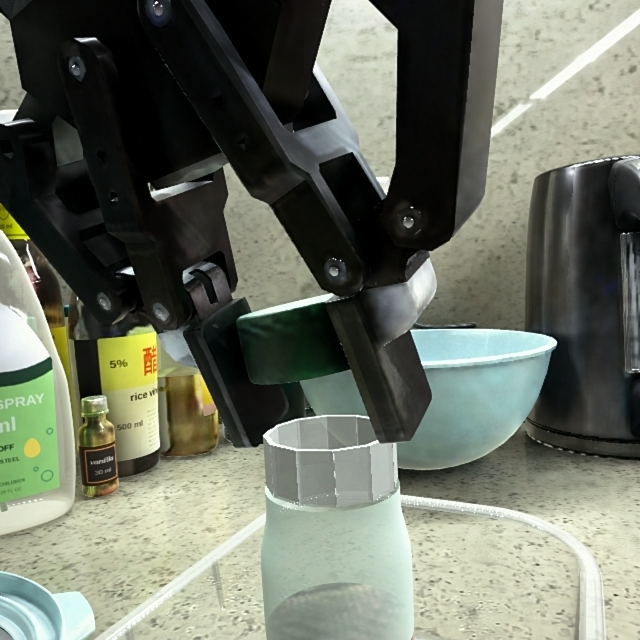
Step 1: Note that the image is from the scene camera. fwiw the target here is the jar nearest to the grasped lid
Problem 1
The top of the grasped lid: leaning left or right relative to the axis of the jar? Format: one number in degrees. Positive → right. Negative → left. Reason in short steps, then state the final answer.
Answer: Lower end at (324, 363)
10 mm back along its center line: (315, 327)
If it were straight, that would be at (322, 326)
The difference has a component of 6.4 px left
At about 3.7 px/mm, that's 6.4 / 3.7 = 1.7 mm
Its top leans asin(1.7 / 10) = 10° that way, so its lower end points right
Final answer: -10

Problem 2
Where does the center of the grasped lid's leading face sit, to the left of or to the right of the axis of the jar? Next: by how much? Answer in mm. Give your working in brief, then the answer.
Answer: Lower end at (324, 363), jar at (329, 431)
Gap along the axis ≈ 18.8 mm
Pushed straight on, it lands at (328, 431)
Its miss has a component of 1.1 px left
Scale that way ≈ 3.65 px/mm
Offset = 1.1 / 3.65 = 0.3 mm
Final answer: 0.3 mm left

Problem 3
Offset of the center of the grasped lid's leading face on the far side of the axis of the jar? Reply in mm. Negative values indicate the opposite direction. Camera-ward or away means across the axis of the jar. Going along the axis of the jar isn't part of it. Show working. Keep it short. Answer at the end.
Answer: Lower end at (324, 363), jar at (329, 431)
Gap along the axis ≈ 18.8 mm
Pushed straight on, it lands at (328, 431)
Its miss has a component of 0.1 px to the near side
Scale that way ≈ 0.99 px/mm
Offset = 0.1 / 0.99 = 0.1 mm
Final answer: -0.1
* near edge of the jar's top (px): (330, 451)
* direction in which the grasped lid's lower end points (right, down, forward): [0.23, 0.97, 0.08]
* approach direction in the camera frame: [0.06, 1.00, 0.07]
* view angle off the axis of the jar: 75°
